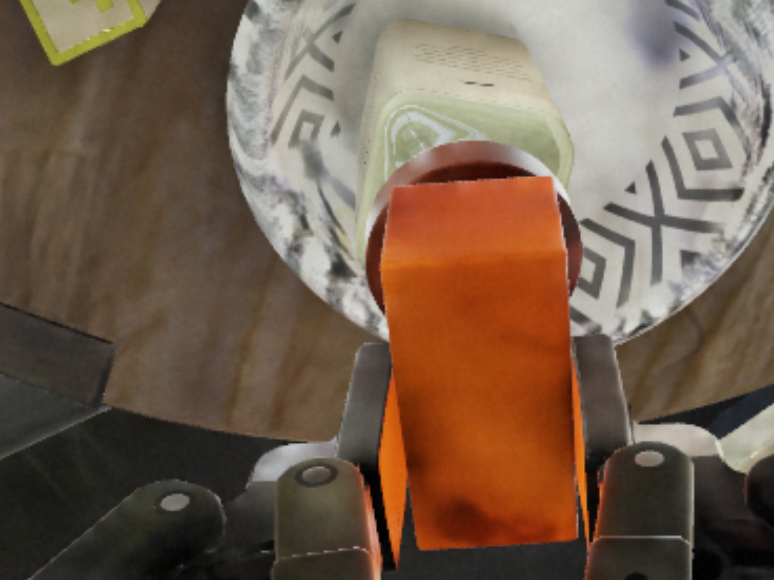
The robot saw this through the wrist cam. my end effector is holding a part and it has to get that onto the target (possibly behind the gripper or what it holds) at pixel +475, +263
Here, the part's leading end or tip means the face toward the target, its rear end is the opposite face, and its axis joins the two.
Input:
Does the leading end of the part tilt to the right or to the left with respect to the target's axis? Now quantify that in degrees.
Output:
5 deg right
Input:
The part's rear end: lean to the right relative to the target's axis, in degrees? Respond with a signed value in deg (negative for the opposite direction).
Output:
-5
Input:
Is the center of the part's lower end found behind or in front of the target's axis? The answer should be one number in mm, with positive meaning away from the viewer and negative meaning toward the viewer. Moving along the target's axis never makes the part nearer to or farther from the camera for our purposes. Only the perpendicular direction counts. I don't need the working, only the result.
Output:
+3.1
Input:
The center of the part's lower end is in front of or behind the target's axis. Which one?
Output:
Behind
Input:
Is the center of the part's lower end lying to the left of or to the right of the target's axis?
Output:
Left
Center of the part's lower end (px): (483, 323)
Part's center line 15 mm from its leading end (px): (485, 368)
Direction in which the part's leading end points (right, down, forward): [-0.01, -0.31, 0.95]
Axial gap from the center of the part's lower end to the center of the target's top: 18.4 mm
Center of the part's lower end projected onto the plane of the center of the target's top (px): (474, 277)
